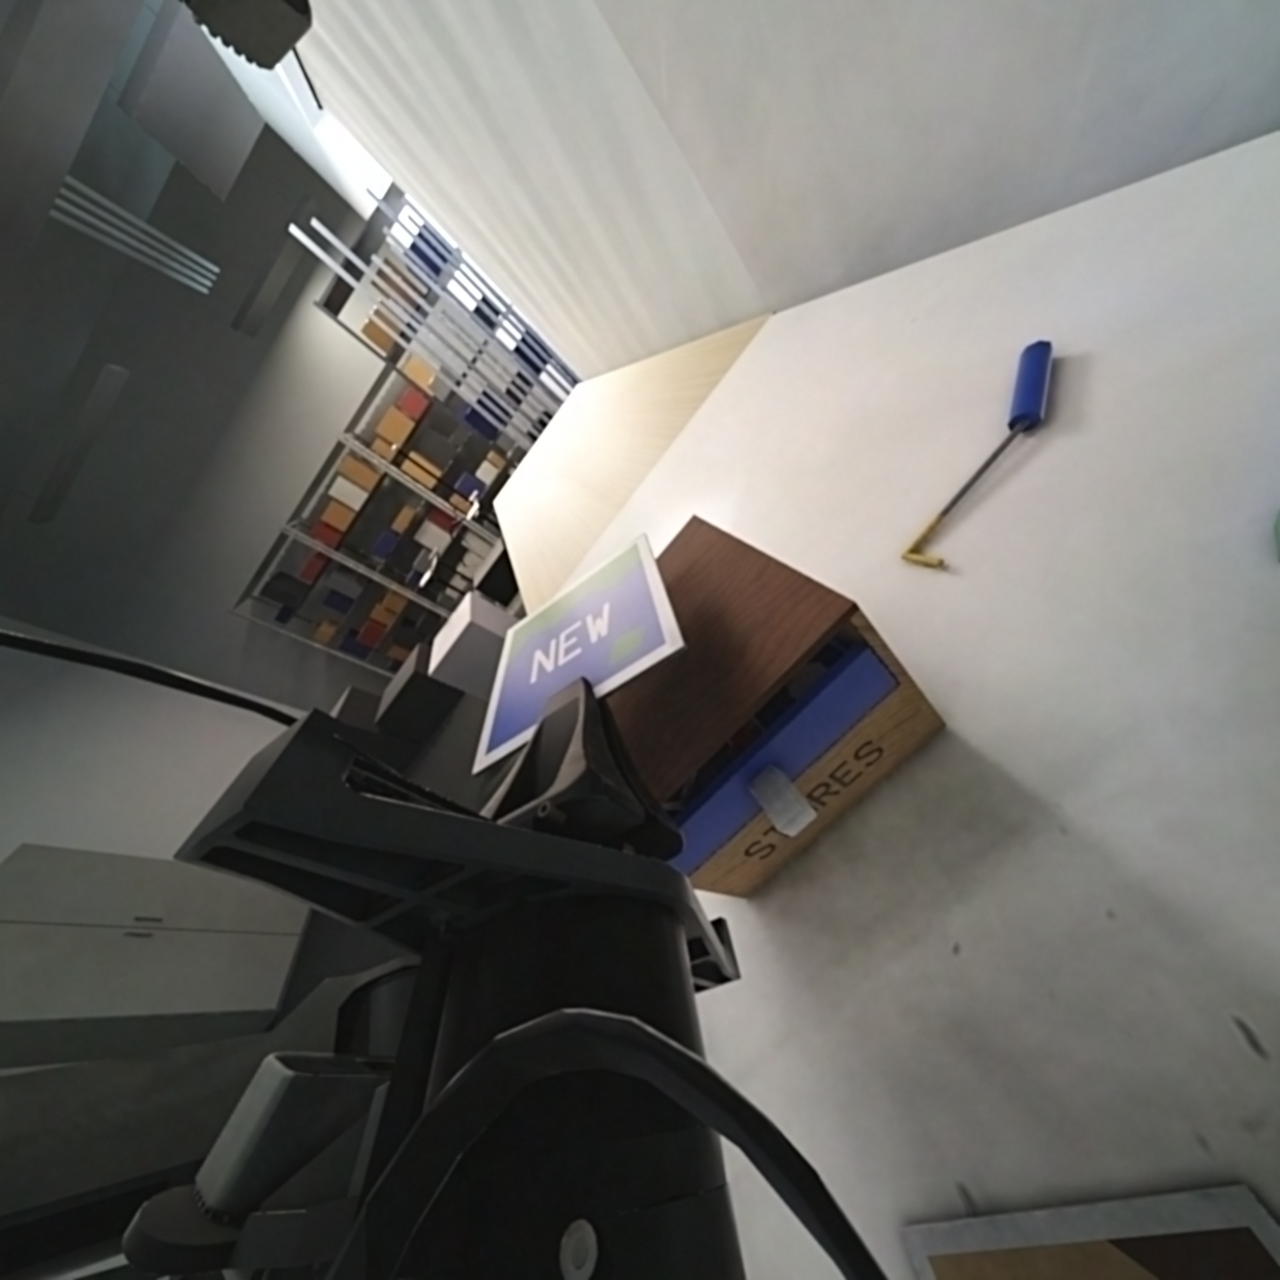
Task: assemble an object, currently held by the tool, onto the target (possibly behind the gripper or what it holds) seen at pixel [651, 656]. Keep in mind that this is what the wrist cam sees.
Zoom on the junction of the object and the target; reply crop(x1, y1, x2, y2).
crop(460, 330, 1120, 990)
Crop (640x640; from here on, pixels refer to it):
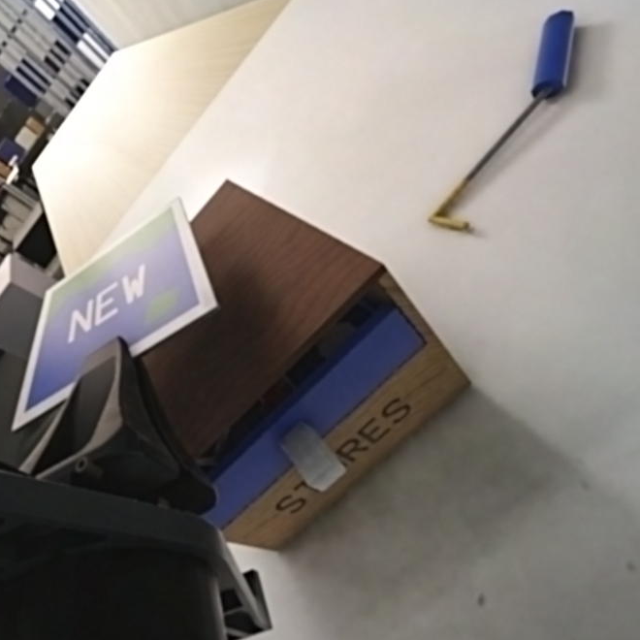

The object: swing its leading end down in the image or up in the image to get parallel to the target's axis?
Up

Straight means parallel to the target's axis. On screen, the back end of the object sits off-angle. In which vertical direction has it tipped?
Up

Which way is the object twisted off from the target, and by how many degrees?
Clockwise, 11.9°

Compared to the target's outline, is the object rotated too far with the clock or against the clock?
with

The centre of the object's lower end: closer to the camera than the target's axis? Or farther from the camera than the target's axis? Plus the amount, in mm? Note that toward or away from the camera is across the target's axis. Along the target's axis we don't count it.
Farther, 7 mm

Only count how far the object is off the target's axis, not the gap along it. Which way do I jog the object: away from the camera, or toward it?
toward

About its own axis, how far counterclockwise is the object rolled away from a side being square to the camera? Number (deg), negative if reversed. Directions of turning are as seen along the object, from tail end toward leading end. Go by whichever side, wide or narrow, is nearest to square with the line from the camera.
-25.9

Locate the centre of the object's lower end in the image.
x=110, y=299

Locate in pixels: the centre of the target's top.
x=185, y=316

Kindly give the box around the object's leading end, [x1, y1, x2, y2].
[16, 199, 220, 433]

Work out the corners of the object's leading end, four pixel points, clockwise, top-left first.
x=50, y=293, x=181, y=199, x=220, y=309, x=16, y=433

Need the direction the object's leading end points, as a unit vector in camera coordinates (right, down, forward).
[0.57, 0.62, 0.55]

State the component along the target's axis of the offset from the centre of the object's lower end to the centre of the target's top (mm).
45 mm

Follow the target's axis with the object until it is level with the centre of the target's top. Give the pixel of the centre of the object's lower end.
x=167, y=333

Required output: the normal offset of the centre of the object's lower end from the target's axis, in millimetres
16 mm
